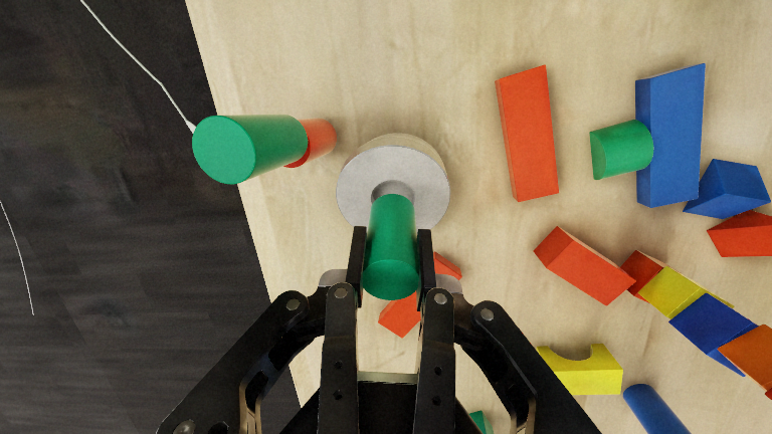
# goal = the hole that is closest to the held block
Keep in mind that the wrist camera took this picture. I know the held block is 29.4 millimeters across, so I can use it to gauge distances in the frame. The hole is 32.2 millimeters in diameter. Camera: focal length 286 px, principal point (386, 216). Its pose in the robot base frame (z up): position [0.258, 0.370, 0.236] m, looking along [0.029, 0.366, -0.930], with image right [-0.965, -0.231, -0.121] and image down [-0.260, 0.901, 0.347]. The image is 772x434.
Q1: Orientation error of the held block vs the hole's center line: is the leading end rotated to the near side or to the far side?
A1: Far side
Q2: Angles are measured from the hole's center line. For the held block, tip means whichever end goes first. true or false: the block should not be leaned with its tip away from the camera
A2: true
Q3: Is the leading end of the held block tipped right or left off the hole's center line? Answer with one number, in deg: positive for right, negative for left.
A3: 0
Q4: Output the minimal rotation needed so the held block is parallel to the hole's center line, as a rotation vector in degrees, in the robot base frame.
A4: [-2, -1, 0]
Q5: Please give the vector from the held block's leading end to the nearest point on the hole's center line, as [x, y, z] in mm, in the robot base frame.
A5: [-0.7, 3.8, -1.2]
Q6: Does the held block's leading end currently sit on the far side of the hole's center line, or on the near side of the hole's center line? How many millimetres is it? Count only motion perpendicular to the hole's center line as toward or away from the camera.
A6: 4.0 mm to the near side
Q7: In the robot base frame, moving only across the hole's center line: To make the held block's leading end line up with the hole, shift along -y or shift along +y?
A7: +y
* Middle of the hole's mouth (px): (392, 199)
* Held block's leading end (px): (392, 212)
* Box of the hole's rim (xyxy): [370, 180, 415, 216]
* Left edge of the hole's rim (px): (370, 198)
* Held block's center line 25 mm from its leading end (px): (391, 236)
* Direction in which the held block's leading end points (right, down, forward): [0.04, -0.58, 0.81]
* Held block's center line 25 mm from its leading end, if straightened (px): (392, 237)
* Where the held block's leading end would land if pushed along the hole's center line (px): (392, 194)
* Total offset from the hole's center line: 4.0 mm
